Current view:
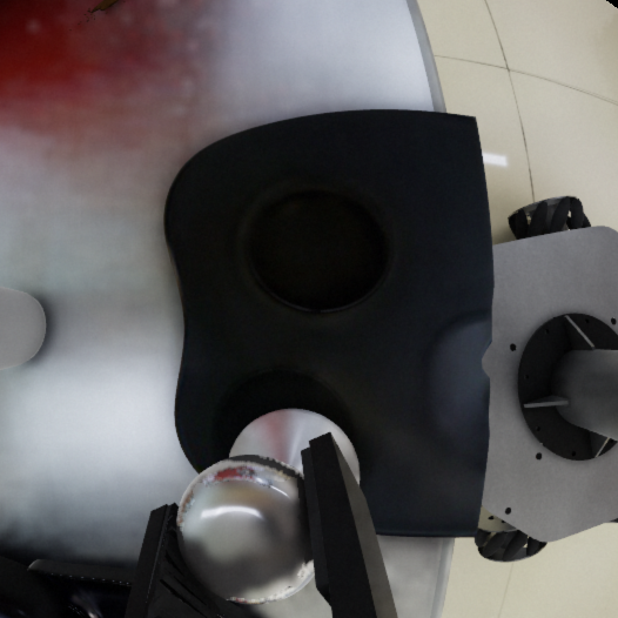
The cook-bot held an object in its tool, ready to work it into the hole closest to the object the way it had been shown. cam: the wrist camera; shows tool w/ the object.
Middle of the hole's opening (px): (282, 439)
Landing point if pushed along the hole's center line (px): (296, 468)

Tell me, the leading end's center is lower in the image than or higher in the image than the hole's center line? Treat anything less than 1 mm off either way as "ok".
Lower

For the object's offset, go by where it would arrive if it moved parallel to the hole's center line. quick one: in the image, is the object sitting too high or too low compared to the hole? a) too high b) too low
b

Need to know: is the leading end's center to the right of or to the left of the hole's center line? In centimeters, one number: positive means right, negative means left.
0.65

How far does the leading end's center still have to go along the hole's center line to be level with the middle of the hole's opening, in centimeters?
Unclear when looking along the axis: probably 0.70 to 2.80 cm. A look from the side would help.

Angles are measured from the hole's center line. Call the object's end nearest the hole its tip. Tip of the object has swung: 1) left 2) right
2

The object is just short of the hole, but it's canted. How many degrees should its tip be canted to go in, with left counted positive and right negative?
+4°
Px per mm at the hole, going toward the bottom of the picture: 2.1

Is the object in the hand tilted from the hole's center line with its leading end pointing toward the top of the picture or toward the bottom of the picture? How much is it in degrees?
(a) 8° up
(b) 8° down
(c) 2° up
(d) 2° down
d

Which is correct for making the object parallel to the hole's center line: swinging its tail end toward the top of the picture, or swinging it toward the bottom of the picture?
Down
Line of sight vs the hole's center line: 13°
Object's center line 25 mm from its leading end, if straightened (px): (286, 491)
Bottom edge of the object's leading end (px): (290, 536)
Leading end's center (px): (293, 474)
